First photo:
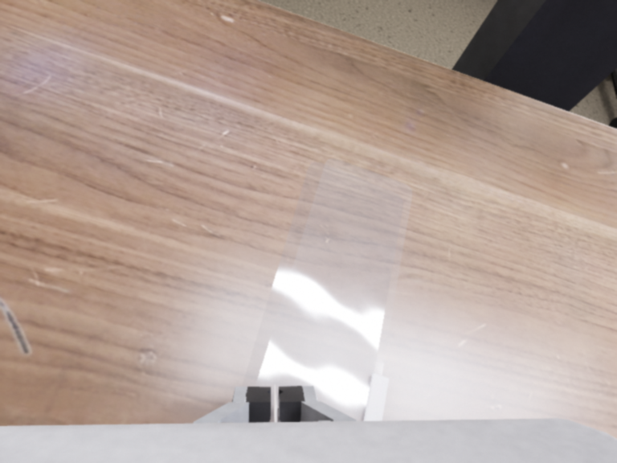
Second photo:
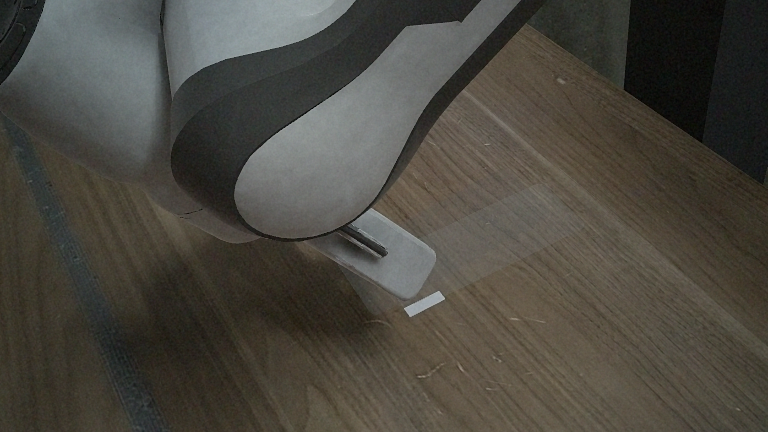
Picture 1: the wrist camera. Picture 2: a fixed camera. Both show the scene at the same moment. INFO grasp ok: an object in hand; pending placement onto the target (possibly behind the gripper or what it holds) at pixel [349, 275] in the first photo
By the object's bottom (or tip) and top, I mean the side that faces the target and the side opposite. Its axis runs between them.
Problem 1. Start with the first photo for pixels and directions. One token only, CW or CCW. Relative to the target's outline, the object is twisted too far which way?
CCW

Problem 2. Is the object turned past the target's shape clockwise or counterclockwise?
counterclockwise

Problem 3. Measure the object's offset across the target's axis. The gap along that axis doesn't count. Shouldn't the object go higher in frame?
Yes

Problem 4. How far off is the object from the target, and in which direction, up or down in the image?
20.9 mm down

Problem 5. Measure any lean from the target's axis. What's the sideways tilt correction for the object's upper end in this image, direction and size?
Left, 5°

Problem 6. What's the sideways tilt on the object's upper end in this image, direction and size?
Right, 5°

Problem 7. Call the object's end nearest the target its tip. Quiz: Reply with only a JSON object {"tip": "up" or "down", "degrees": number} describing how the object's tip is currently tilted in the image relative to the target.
{"tip": "up", "degrees": 6}

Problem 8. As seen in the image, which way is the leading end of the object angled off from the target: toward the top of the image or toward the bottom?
top

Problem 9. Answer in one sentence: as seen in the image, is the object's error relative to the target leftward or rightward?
Its error is leftward.

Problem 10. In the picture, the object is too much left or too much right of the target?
Too much left
